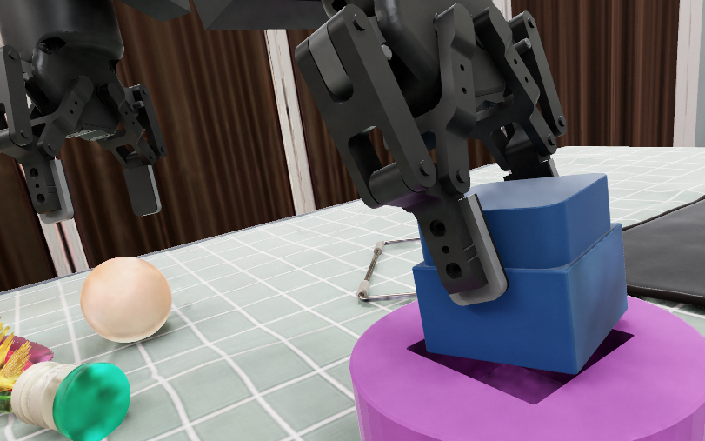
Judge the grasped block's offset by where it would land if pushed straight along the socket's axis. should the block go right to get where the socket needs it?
no
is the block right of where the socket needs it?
yes
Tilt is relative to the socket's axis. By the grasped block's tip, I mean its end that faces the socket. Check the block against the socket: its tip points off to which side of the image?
Right
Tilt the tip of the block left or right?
Left
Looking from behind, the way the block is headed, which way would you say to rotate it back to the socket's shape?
Clockwise.
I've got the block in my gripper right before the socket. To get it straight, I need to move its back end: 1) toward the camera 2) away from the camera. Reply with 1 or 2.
1
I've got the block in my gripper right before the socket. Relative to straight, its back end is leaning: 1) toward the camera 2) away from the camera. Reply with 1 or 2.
2
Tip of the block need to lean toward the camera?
No
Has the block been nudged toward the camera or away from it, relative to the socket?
Away from it
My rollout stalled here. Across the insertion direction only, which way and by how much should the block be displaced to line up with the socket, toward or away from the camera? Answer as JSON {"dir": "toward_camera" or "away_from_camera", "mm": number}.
{"dir": "toward_camera", "mm": 4.6}
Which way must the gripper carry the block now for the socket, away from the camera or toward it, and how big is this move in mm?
Toward the camera, 4.6 mm.
